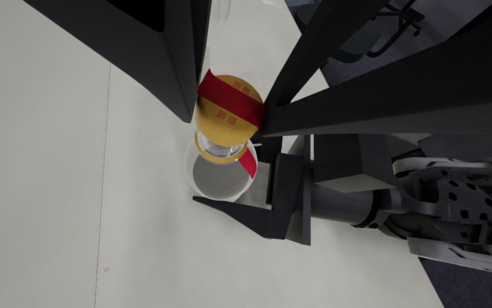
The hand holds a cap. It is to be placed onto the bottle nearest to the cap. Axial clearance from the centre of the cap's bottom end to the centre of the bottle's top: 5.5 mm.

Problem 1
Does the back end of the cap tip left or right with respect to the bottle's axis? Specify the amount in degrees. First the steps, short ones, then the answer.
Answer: Bottom at (226, 118)
10 mm back along its center line: (232, 105)
If it were straight, that would be at (227, 104)
The difference has a component of 5.2 px right
At about 2.37 px/mm, that's 5.2 / 2.37 = 2.2 mm
Its back end leans asin(2.2 / 10) = 13° that way, so its bottom points left
Answer: right, 13°

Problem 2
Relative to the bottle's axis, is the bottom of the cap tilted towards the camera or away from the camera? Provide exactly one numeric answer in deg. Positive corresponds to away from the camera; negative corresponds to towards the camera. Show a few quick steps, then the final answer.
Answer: Bottom at (226, 118)
10 mm back along its center line: (232, 105)
If it were straight, that would be at (227, 104)
The difference has a component of 0.8 px towards the camera
At about 1.91 px/mm, that's 0.8 / 1.91 = 0.4 mm
Its back end leans asin(0.4 / 10) = 2° that way, so its bottom points away from the camera
Answer: +2

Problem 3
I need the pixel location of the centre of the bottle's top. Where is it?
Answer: (222, 124)

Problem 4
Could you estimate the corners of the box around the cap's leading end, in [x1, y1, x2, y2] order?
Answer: [194, 92, 254, 146]

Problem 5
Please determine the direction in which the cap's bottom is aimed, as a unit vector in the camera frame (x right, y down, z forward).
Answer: [-0.36, 0.32, 0.88]

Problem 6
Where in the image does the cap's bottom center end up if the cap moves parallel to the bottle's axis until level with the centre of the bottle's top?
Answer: (226, 124)
